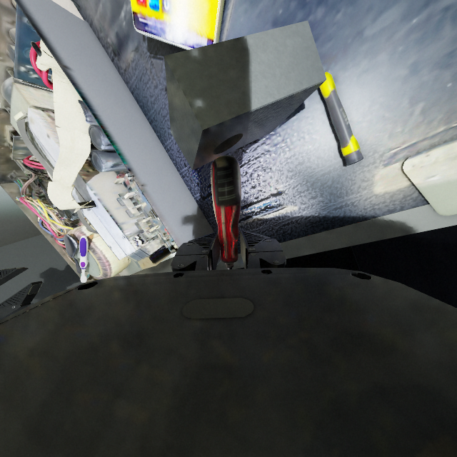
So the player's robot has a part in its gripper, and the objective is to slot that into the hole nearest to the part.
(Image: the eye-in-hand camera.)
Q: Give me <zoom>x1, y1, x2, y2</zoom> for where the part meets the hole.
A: <zoom>160, 110, 330, 280</zoom>
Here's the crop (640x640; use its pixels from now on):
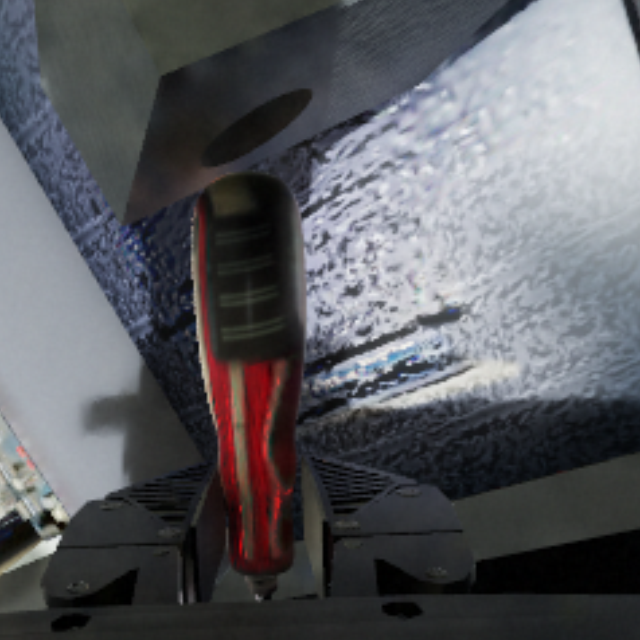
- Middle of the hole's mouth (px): (255, 130)
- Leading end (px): (245, 173)
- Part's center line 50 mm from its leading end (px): (254, 357)
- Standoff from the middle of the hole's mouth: 5.6 mm
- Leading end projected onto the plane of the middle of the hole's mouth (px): (235, 153)
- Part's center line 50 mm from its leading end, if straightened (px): (327, 336)
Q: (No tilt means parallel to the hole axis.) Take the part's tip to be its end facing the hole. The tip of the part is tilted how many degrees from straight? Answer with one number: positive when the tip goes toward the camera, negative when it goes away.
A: -4°
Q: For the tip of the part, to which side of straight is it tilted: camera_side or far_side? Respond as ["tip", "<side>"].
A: ["tip", "far_side"]
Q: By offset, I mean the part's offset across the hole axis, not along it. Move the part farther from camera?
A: No
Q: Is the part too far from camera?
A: Yes
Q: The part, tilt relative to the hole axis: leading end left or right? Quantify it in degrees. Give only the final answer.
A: Right, 26°
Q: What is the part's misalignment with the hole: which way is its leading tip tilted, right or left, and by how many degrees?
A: Right, 26 degrees
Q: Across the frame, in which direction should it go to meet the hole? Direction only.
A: right
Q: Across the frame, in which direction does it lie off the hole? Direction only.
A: left
